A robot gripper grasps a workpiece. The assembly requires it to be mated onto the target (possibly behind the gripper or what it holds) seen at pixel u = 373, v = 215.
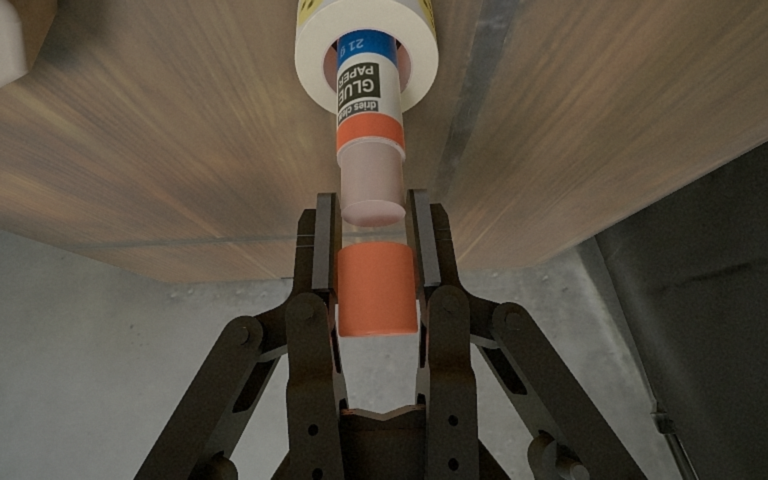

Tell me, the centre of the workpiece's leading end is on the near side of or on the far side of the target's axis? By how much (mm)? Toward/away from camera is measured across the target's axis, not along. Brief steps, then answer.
Leading end at [375, 253], target at [373, 215]
Gap along the axis ≈ 13.7 mm
Pushed straight on, it lands at [373, 218]
Its miss has a component of 3.4 px to the far side
Scale that way ≈ 1.09 px/mm
Offset = 3.4 / 1.09 = 3.1 mm
Answer: 3.1 mm to the far side
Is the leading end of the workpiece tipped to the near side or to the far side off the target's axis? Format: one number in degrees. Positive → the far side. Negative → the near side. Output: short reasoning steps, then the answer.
If it were straight, the workpiece would be seen about 73° from end-on
It's seen about 73° from end-on
Its rear end leans 73 - 73 = 0°
Answer: 0
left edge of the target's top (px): [340, 216]
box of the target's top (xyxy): [340, 200, 405, 227]
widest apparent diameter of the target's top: 65 px
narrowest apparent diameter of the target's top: 27 px
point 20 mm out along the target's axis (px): [375, 267]
